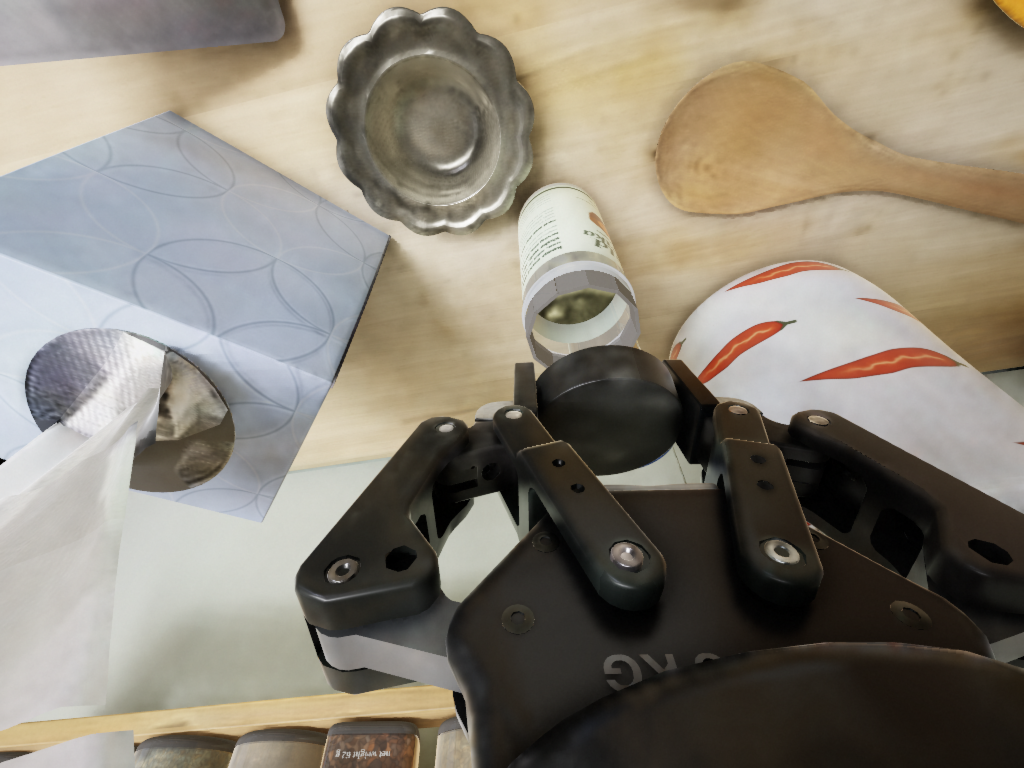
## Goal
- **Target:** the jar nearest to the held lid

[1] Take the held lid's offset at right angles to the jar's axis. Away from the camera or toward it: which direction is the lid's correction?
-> Toward the camera.
